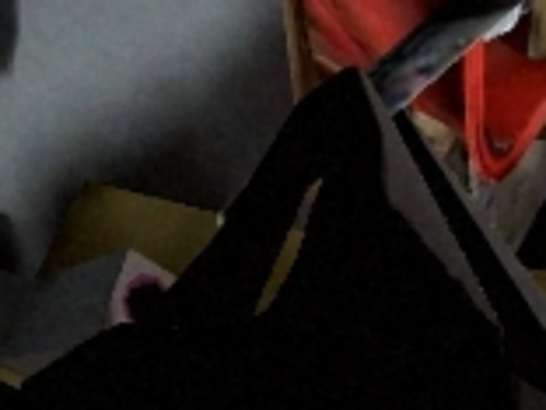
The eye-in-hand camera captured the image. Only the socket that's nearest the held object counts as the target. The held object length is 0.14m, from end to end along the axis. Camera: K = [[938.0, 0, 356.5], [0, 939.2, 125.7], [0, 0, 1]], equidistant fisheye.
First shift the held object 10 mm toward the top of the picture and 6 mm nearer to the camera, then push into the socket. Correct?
No. That move goes the wrong way. Tilt the held object's back end 21 degrees toward the bottom of the picture and 18 degrees nearer to the camera, pivoting on its leading end. Shift the held object 10 mm toward the bottom of the picture and 6 mm nearer to the camera. Then slide it straight in.
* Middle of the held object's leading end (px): [229, 226]
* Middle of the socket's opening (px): [148, 304]
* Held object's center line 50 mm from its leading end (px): [419, 58]
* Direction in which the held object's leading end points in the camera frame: [-0.71, 0.62, 0.32]
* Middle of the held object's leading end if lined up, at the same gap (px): [221, 285]
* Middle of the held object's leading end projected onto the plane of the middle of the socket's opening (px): [156, 250]
